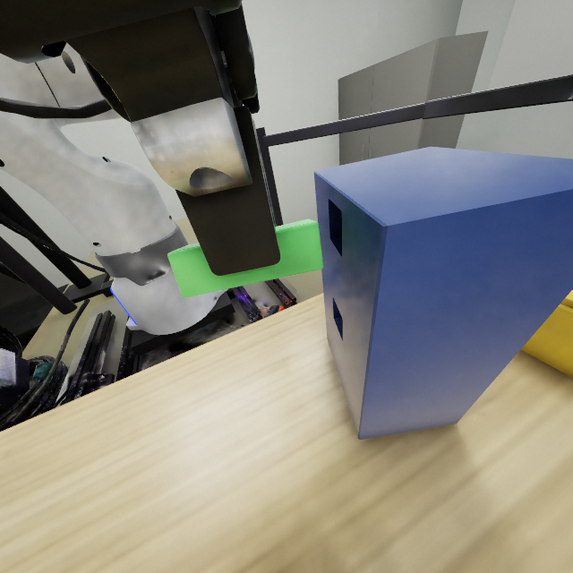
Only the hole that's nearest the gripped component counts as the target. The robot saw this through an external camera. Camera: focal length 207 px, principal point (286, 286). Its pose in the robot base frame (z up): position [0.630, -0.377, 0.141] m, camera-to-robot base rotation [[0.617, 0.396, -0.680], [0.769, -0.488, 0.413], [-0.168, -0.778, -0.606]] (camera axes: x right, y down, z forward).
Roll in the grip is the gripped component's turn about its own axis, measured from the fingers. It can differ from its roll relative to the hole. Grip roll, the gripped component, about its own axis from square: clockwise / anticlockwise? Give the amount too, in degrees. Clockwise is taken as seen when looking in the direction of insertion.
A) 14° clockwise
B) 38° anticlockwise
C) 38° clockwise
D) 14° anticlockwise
D

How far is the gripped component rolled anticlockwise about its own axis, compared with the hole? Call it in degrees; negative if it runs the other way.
+16

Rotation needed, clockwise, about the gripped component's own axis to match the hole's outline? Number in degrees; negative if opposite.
+16

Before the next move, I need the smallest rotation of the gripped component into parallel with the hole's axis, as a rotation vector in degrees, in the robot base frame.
[0, 0, 0]

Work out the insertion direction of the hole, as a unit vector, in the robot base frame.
[0.55, 0.83, 0.00]

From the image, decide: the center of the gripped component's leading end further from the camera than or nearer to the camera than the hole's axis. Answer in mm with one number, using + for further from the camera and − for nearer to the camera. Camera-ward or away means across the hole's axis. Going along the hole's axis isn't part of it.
-4

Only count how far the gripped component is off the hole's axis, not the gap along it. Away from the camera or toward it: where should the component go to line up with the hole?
Away from it

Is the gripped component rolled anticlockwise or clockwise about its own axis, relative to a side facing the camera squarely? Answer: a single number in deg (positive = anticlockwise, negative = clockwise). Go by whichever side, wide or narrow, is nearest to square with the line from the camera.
-11
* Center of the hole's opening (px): (335, 227)
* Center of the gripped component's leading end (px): (317, 242)
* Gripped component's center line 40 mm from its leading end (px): (207, 264)
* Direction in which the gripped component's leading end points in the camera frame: [0.98, -0.19, -0.03]
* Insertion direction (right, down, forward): [0.98, -0.19, -0.03]
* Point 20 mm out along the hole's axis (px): (281, 237)
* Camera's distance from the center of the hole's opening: 8.1 cm
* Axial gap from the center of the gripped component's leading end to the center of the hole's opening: 8 mm
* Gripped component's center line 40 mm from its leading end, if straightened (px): (207, 264)
